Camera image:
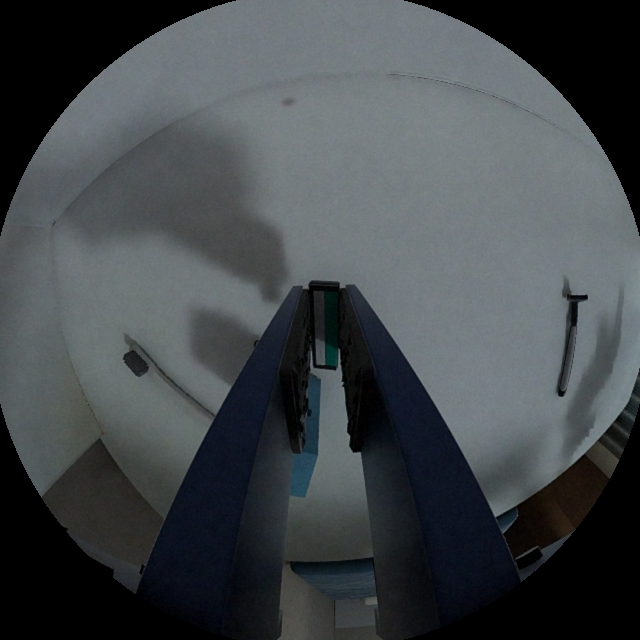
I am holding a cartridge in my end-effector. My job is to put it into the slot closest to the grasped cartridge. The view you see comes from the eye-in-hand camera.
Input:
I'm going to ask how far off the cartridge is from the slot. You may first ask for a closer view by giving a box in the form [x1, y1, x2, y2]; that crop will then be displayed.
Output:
[220, 280, 430, 490]
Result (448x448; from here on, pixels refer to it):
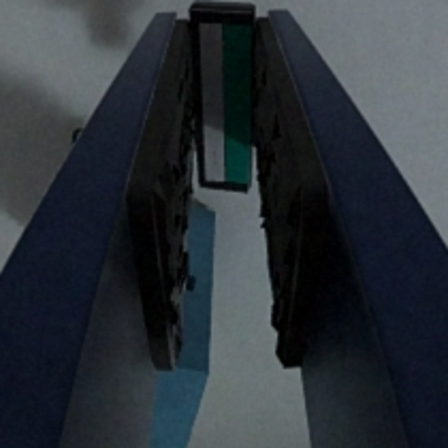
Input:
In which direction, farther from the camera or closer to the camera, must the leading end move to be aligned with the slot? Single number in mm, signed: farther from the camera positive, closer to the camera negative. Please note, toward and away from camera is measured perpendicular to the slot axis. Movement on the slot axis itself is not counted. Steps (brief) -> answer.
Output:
Leading end at (224, 184), slot at (168, 279)
Gap along the axis ≈ 24.4 mm
Pushed straight in, it lands at (203, 279)
Its miss has a component of 6.9 px farther from the camera
Scale that way ≈ 2.59 px/mm
Offset = 6.9 / 2.59 = 2.7 mm
=> -2.7
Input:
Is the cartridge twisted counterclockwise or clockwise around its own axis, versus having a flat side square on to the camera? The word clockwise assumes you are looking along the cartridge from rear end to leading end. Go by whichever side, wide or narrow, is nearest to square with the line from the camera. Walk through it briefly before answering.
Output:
Across its leading end, its midline runs from (198, 181) to (251, 187)
Square to the camera, that would run from (197, 185) to (251, 184)
So it's rolled about 11° clockwise
=> Clockwise
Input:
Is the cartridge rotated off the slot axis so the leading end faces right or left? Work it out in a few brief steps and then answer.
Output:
Leading end at (224, 184)
30 mm back along its center line: (222, 51)
If it were straight, that would be at (255, 40)
The difference has a component of 31.0 px left
At about 5.58 px/mm, that's 31.0 / 5.58 = 5.6 mm
Its rear end leans asin(5.6 / 30) = 11° that way, so its leading end points right
=> Right
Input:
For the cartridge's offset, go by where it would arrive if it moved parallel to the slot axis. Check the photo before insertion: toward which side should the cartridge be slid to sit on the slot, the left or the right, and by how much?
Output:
The left, 7.6 mm
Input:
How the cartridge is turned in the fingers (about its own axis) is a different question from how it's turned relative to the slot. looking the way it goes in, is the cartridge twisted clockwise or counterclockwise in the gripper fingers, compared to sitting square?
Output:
clockwise
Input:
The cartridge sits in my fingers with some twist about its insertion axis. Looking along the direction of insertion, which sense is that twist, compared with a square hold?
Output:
Clockwise
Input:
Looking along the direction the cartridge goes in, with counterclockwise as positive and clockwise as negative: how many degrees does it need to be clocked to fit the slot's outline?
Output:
9°
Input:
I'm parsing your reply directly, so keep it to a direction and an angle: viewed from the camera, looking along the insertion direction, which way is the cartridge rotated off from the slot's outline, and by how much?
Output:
clockwise 9°
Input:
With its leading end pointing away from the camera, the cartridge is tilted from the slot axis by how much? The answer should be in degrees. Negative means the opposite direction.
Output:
17
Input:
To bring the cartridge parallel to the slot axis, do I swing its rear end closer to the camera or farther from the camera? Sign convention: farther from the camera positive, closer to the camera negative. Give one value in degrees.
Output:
17
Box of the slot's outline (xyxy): [140, 267, 196, 291]
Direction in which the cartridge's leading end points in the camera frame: [0.03, 0.87, 0.49]
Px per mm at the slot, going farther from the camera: 2.6
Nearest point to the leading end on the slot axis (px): (186, 182)
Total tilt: 20°
